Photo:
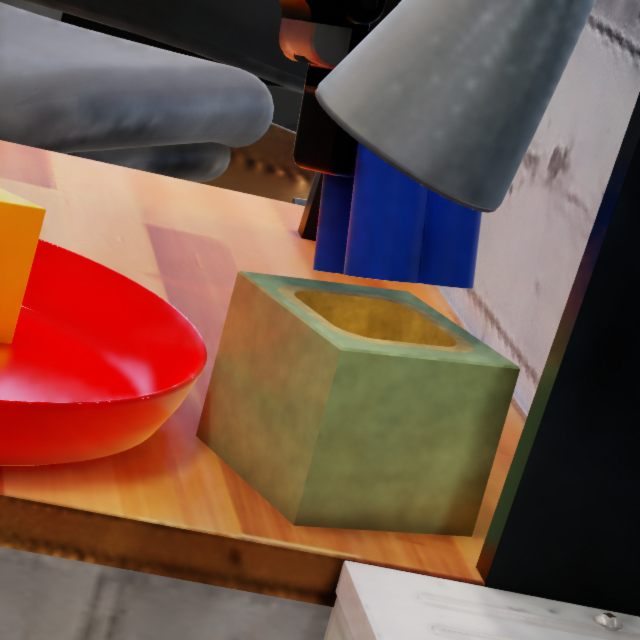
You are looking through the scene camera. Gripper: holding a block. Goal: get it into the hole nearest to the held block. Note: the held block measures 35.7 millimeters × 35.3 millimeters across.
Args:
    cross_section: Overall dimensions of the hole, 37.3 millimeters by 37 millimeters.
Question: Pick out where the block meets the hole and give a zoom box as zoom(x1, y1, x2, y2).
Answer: zoom(200, 80, 520, 400)
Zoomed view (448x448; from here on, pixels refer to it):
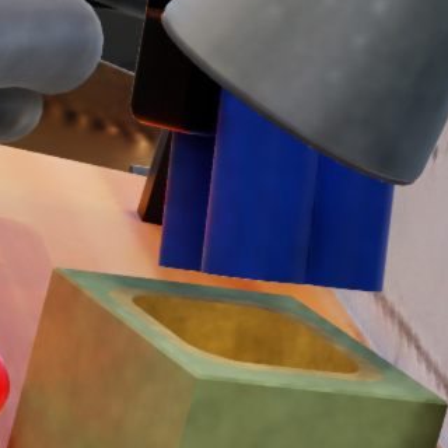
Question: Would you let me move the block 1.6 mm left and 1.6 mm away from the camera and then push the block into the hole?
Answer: No. Tilt the block's top 9° right and 11° towards the camera, pivoting on its leading end. Turn it 4° counterclockwise, as seen from its top. Then make that move, and slide it straight in.
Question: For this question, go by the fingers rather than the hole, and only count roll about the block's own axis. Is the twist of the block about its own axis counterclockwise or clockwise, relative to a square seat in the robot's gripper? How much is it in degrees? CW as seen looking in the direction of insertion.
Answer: clockwise, 9°
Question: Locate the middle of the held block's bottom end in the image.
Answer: (269, 279)
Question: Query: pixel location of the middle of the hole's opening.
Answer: (245, 333)
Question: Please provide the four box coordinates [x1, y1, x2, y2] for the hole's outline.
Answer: [116, 290, 377, 377]
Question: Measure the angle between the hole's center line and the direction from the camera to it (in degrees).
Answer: 76°
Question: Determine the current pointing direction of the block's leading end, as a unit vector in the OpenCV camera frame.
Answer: [-0.11, 0.99, 0.04]
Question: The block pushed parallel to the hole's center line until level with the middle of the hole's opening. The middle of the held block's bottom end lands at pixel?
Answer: (253, 337)
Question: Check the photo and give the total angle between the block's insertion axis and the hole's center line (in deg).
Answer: 14°
